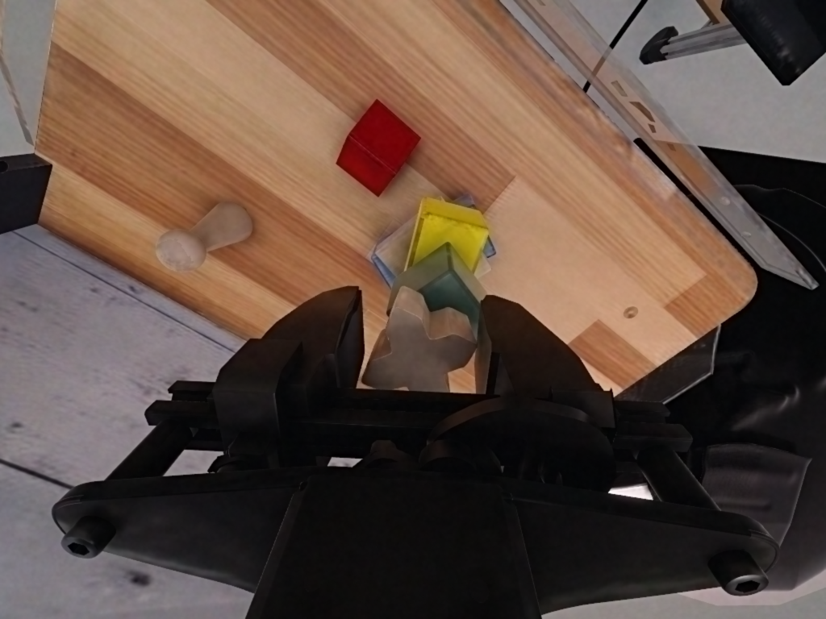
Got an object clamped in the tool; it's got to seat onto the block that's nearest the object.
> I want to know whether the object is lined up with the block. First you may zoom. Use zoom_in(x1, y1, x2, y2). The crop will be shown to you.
zoom_in(290, 190, 600, 500)
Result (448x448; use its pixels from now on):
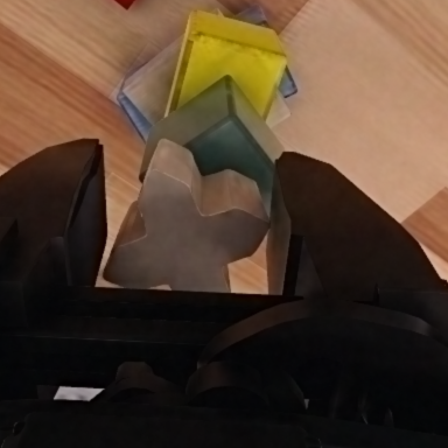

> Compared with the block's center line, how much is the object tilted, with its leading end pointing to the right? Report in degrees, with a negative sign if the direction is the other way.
0

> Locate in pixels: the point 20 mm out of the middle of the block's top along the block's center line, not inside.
(222, 242)

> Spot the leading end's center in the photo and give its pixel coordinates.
(187, 204)

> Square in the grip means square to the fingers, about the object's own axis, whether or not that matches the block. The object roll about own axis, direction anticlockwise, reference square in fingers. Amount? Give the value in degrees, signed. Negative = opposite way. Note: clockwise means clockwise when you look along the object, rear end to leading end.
-23

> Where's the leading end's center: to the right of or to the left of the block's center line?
left

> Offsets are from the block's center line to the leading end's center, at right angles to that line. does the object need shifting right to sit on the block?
yes

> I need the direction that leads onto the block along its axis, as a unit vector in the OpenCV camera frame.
[0.04, -0.50, 0.87]

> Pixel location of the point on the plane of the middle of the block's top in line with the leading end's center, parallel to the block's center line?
(188, 190)

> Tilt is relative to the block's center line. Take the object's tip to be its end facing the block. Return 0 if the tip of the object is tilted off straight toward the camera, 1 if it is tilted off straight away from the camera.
1

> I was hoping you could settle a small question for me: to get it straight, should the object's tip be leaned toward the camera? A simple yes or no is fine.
Yes

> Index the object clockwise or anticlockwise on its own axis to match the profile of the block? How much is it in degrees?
clockwise, 28 deg

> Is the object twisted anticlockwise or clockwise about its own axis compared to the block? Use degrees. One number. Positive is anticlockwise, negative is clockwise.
+28

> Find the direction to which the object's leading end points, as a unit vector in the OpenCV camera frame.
[0.04, -0.29, 0.96]

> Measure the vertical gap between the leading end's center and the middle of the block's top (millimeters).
6.2 mm

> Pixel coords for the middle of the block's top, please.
(219, 191)

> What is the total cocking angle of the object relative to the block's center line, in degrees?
13 deg
